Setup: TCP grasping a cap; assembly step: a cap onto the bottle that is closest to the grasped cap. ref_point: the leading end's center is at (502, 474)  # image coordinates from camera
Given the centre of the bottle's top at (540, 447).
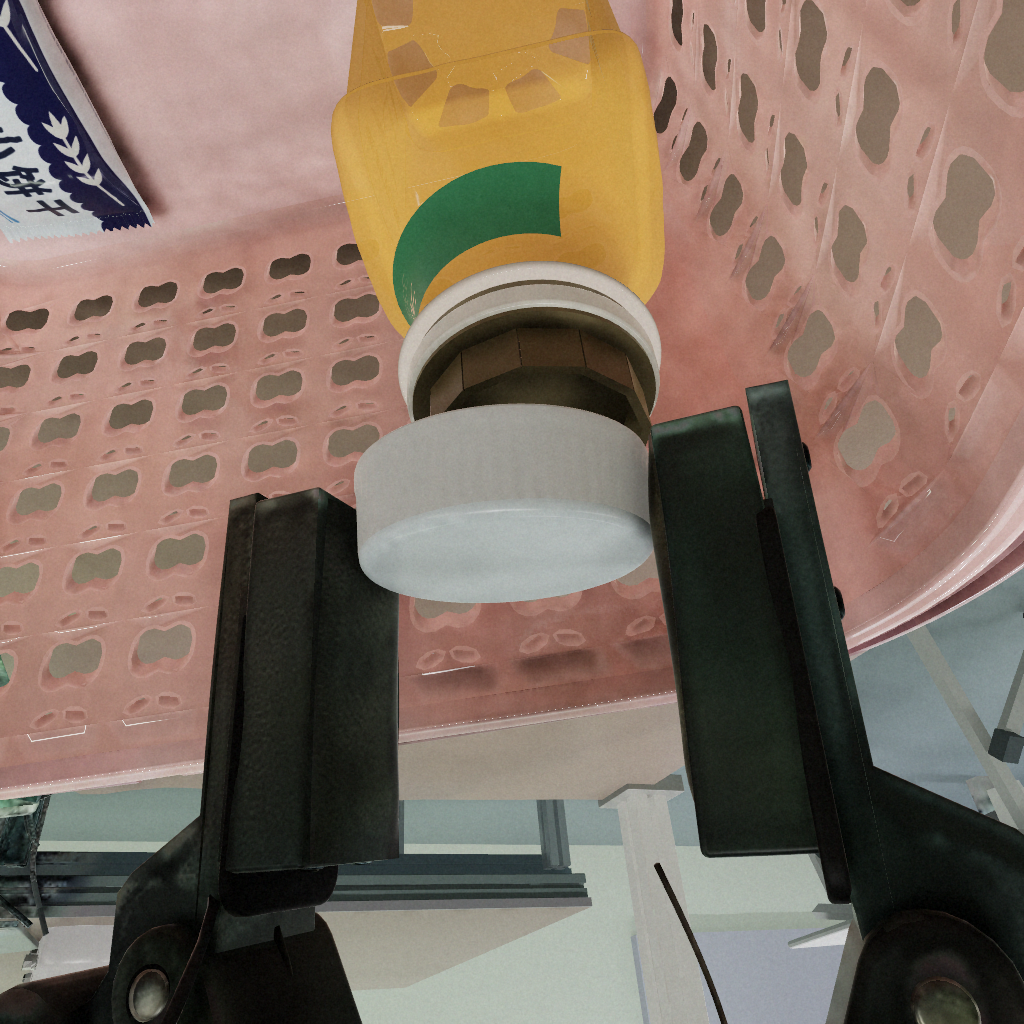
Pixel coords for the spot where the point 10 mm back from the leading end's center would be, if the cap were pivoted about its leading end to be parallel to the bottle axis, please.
(507, 536)
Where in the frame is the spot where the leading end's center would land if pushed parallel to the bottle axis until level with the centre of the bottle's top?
(497, 419)
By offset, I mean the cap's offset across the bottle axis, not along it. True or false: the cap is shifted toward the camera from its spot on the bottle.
True
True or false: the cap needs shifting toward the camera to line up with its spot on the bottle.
False
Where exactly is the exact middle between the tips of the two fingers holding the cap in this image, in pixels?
(504, 464)
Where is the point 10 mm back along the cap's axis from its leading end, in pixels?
(507, 545)
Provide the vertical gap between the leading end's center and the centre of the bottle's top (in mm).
10 mm
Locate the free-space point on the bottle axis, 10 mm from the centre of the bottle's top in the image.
(547, 500)
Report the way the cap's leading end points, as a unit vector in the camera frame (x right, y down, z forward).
[-0.07, -0.93, 0.37]
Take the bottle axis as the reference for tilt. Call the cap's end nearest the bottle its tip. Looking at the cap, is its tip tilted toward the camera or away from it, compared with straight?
toward
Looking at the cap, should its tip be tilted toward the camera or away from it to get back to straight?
away
